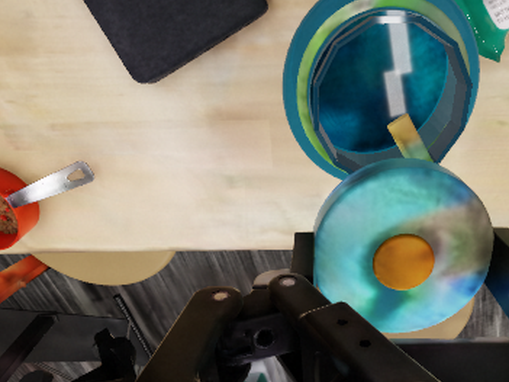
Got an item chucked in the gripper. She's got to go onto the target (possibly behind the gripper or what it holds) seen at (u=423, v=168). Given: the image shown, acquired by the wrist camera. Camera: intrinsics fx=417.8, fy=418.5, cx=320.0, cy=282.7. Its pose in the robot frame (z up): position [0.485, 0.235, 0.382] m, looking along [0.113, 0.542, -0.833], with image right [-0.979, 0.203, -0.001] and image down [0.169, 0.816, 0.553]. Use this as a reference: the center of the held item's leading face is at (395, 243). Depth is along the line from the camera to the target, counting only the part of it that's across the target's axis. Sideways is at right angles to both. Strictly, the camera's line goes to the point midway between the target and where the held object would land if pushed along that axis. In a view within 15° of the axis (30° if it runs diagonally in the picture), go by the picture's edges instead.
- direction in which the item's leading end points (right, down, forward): [-0.01, -0.47, 0.88]
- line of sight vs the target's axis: 22°
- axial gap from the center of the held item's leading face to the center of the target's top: 17 mm
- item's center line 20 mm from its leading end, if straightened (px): (403, 269)
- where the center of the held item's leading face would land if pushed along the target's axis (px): (390, 224)
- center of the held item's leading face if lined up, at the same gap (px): (433, 183)

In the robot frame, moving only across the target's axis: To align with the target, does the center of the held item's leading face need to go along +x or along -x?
-x

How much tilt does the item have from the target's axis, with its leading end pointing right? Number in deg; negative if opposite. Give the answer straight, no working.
-3

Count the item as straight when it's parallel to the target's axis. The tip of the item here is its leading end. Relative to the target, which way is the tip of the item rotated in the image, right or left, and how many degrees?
Left, 3 degrees

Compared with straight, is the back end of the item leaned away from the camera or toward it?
Toward the camera

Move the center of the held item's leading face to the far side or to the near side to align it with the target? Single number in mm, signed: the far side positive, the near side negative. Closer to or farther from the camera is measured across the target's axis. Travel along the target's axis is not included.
-17

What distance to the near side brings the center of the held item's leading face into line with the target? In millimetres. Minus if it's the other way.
+17

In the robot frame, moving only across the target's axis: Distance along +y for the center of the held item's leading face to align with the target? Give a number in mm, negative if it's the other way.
-23

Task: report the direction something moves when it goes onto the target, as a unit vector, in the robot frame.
[0.00, 0.00, -1.00]

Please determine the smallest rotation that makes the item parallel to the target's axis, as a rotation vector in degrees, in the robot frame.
[-5, 2, 0]

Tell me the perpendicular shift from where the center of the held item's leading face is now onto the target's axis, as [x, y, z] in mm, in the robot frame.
[-16.4, -22.5, 0.0]
